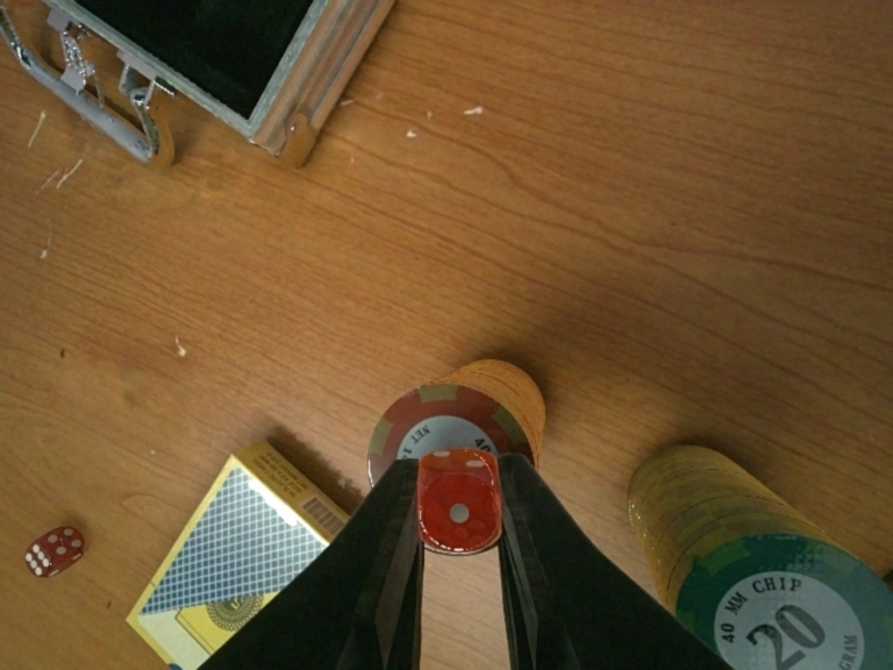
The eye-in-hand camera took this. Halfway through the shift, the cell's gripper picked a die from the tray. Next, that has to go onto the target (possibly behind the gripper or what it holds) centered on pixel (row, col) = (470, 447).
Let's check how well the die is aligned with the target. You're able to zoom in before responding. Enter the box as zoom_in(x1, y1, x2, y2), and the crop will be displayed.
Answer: zoom_in(330, 300, 700, 670)
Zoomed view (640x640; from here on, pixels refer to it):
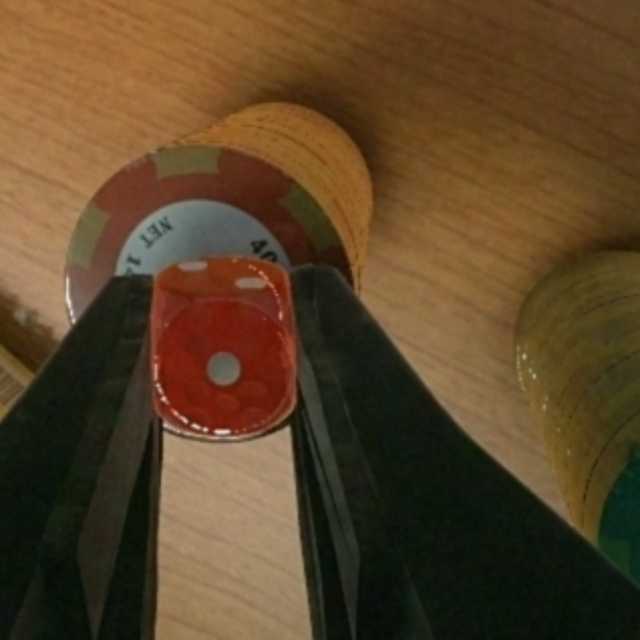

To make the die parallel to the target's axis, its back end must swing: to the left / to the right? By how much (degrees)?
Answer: left, 13°

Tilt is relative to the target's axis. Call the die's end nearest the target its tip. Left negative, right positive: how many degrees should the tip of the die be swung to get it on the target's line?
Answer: 13°

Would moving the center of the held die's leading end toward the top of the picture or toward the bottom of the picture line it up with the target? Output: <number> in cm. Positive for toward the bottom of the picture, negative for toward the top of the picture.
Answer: -0.18
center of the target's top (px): [203, 294]
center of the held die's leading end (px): [222, 315]
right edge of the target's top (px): [356, 306]
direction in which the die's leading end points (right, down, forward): [0.02, -0.05, 1.00]
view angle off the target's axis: 23°
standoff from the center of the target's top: 0.21 cm
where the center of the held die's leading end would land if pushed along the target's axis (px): [226, 309]
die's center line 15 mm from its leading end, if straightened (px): [192, 360]
